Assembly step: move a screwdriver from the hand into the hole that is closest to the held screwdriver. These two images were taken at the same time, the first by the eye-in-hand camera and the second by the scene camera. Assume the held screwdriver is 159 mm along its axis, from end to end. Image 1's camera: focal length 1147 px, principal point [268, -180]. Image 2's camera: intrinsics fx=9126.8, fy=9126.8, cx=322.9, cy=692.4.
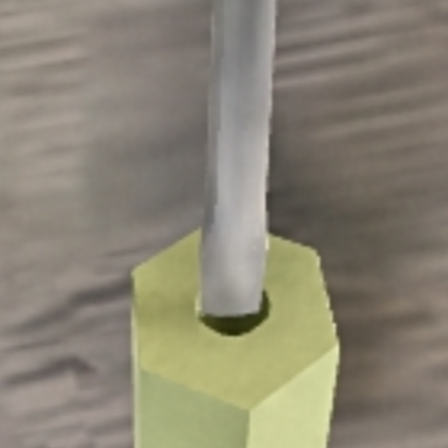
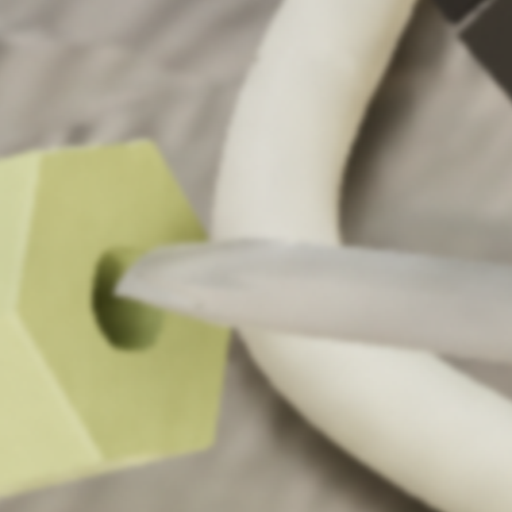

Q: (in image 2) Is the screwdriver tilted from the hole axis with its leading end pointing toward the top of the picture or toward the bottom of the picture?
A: up
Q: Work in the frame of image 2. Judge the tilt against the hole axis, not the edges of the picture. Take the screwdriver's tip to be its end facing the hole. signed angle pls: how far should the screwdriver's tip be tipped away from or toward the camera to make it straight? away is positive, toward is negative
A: +5°
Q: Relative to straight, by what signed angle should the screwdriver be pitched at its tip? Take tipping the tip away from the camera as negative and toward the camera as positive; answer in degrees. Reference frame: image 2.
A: -5°
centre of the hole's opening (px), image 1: [233, 306]
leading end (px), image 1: [230, 312]
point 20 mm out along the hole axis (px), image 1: [241, 164]
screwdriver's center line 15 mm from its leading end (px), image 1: [237, 171]
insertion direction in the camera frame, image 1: [-0.05, 0.85, 0.52]
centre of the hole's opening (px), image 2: [128, 298]
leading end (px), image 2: [135, 269]
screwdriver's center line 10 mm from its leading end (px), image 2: [278, 286]
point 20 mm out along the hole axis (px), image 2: [387, 233]
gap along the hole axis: 1.2 mm
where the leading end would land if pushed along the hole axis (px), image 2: [120, 273]
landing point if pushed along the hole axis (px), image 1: [229, 320]
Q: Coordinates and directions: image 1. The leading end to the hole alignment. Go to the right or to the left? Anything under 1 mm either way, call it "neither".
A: neither
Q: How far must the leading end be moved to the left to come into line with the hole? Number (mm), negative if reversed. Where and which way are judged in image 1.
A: -0.2
